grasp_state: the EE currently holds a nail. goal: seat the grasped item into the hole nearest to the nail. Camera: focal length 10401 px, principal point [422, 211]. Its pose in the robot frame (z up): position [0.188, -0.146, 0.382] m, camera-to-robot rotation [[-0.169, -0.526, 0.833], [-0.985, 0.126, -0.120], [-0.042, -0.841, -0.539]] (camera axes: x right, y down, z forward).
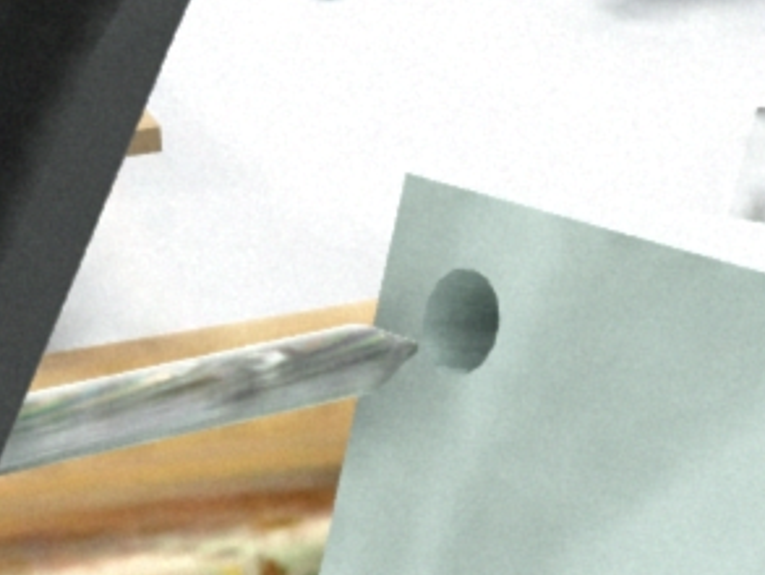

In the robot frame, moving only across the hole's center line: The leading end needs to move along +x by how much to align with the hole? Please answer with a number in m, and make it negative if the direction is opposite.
+0.0001
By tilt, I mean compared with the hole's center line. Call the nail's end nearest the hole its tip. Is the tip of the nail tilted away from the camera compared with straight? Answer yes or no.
yes
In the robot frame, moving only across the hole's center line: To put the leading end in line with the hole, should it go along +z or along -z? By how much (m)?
0.0018 m +z
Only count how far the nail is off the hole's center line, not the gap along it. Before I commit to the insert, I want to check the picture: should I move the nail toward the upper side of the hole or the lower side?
Move it toward the upper side in the picture.
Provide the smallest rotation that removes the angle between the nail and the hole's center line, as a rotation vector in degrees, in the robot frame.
[3, 10, -13]
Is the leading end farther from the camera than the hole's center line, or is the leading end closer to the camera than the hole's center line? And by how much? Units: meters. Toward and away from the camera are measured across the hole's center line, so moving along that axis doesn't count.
0.0011 m farther
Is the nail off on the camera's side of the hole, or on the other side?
the other side
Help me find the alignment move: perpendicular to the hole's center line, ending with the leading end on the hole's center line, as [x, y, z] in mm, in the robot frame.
[0.1, -1.1, 1.8]
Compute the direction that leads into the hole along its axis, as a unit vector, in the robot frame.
[0.40, -0.77, -0.49]
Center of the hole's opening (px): [461, 321]
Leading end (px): [412, 347]
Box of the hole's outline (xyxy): [422, 268, 499, 375]
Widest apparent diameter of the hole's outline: 110 px
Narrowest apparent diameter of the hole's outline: 75 px
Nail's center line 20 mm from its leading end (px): [202, 393]
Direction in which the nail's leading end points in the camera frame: [0.58, -0.11, 0.81]
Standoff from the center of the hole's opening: 0.0024 m
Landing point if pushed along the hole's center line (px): [443, 351]
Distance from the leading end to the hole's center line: 0.0021 m
